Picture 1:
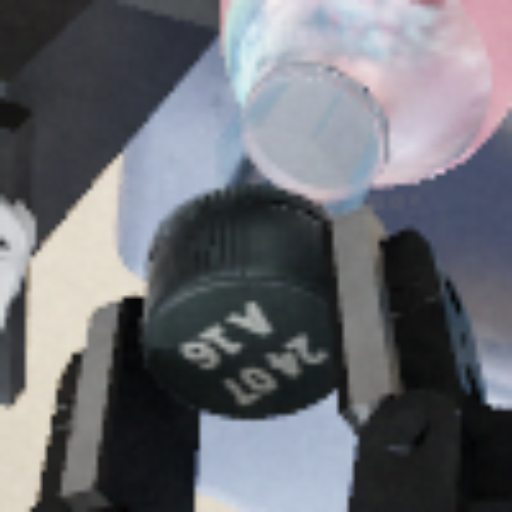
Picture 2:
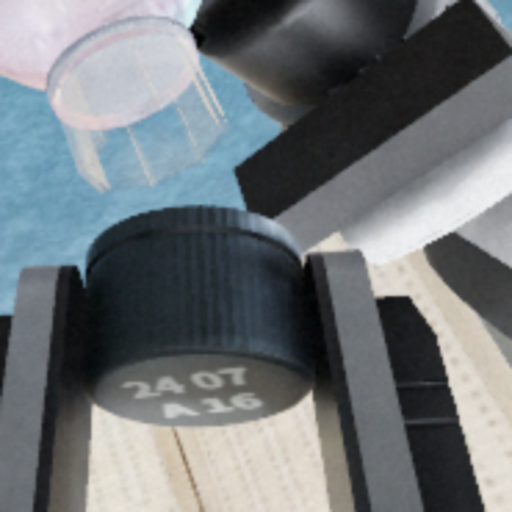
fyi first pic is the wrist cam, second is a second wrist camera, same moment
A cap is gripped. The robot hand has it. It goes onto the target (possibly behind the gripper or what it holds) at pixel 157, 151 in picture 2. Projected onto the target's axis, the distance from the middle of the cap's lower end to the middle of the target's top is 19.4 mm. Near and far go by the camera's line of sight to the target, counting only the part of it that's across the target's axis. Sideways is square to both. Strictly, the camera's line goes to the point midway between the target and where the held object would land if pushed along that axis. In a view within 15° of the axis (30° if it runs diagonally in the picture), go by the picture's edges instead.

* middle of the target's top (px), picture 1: (282, 185)
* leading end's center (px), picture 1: (250, 265)
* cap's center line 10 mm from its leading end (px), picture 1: (250, 311)
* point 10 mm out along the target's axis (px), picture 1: (259, 222)
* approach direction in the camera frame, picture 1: [0.37, -0.45, 0.81]
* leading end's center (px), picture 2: (192, 261)
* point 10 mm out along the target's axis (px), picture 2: (180, 204)
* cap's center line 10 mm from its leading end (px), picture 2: (195, 328)
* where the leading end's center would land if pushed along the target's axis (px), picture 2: (145, 151)
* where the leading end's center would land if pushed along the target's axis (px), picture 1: (295, 190)
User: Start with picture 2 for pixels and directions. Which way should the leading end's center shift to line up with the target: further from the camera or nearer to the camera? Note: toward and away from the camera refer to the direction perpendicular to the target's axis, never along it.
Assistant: further
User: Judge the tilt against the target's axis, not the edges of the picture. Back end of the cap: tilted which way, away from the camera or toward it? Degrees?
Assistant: Toward the camera, 12°
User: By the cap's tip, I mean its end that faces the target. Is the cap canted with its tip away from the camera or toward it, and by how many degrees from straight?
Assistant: Tip away from the camera, 12°
